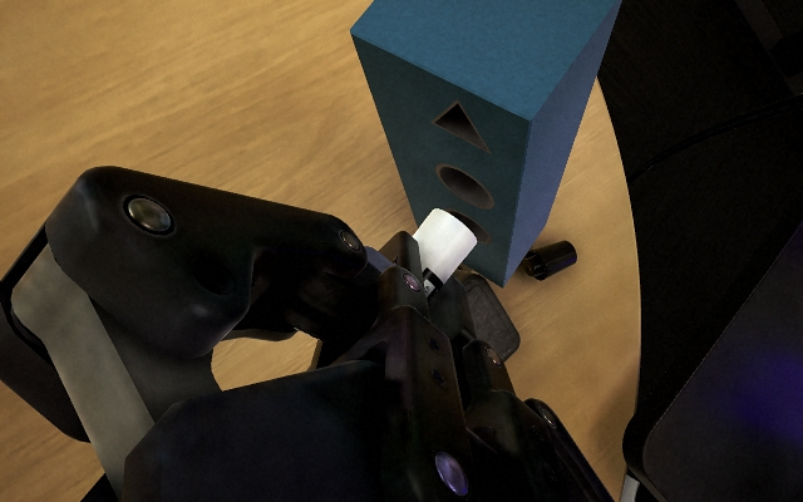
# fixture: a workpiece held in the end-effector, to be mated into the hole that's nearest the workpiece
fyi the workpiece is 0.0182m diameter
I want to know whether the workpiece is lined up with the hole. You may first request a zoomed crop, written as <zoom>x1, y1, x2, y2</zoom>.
<zoom>390, 140, 550, 300</zoom>
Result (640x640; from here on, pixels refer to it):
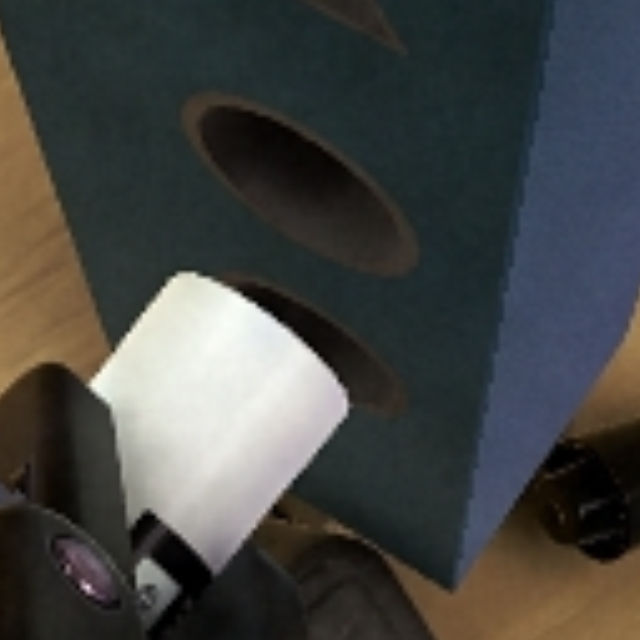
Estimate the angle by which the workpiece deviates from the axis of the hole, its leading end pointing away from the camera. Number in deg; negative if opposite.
-2.2
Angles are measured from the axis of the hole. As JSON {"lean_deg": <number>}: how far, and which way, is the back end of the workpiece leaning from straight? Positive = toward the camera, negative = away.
{"lean_deg": -2.2}
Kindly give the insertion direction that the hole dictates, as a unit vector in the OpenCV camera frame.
[0.58, -0.80, 0.17]
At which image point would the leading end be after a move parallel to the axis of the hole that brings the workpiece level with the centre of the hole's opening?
(337, 236)
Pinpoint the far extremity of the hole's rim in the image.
(276, 220)
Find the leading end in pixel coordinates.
(262, 341)
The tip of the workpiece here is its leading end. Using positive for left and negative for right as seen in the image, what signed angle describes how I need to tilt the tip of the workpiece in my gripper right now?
3.0°
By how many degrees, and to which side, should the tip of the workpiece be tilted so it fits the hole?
3.0° to the left
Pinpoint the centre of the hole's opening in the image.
(298, 186)
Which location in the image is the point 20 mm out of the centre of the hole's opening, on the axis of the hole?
(158, 381)
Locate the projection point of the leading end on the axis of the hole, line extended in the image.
(220, 294)
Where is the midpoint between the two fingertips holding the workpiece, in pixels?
(90, 552)
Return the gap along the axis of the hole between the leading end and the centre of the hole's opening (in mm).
11.2 mm
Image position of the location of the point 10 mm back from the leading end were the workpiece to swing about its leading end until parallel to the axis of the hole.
(193, 438)
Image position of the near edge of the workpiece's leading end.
(280, 319)
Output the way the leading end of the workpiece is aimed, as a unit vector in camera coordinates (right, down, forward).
[0.62, -0.77, 0.13]
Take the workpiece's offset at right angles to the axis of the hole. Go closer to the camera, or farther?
Closer.
